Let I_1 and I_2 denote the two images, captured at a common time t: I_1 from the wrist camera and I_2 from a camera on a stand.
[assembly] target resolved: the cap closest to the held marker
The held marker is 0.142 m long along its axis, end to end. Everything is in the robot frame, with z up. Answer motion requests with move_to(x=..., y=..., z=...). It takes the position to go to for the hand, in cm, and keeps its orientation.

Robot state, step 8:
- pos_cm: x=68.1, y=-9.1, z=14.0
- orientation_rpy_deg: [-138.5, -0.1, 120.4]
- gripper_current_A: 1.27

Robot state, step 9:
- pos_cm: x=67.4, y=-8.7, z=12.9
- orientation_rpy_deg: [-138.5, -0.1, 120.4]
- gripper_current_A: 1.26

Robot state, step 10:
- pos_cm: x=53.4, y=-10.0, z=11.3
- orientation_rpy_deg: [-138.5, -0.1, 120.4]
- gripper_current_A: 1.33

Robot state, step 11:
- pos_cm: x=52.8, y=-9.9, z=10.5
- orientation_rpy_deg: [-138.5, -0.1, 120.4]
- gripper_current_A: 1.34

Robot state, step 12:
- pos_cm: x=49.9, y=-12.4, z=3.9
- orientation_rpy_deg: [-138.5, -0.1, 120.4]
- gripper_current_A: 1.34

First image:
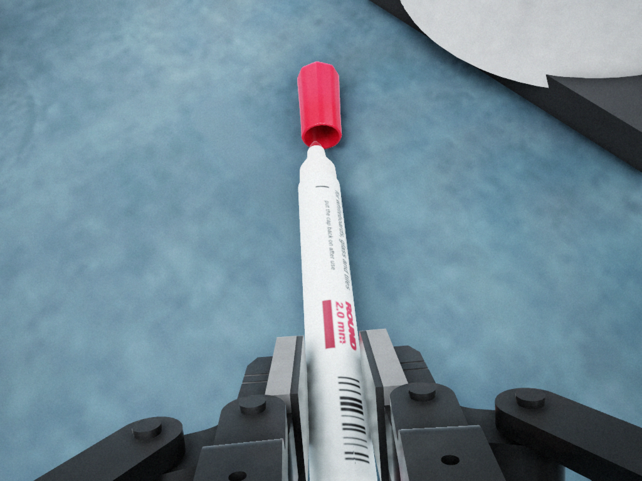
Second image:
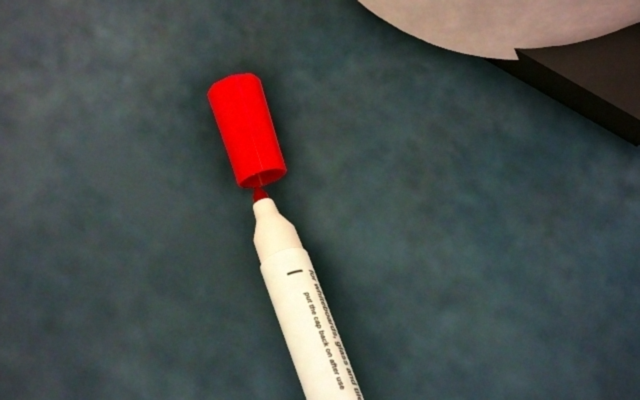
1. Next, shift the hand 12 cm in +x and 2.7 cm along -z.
move_to(x=61.9, y=-12.4, z=1.2)
